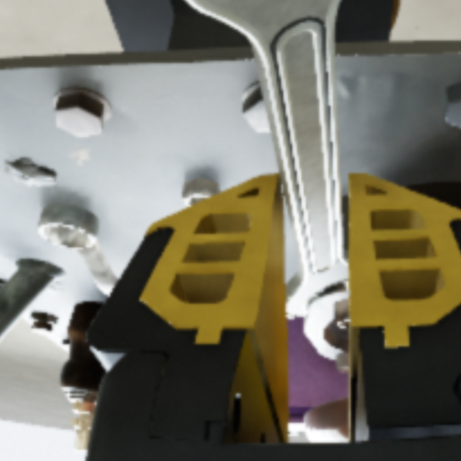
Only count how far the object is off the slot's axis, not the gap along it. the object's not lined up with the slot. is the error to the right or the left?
to the right

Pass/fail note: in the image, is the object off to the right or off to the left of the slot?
Off to the right

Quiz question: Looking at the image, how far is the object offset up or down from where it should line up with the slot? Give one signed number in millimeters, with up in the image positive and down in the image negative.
+18.9 mm

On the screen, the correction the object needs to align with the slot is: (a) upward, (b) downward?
(b) downward

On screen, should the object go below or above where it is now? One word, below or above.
below

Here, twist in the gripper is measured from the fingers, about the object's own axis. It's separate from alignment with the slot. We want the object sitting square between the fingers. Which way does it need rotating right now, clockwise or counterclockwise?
It needs rotating clockwise, by 27°.

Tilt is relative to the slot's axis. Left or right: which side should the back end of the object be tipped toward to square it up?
Right

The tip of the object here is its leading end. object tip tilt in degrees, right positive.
2

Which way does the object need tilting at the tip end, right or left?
Left

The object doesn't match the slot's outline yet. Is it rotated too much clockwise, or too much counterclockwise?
It's rotated too much counterclockwise.

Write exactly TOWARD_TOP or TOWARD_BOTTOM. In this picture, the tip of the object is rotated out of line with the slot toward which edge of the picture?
TOWARD_TOP
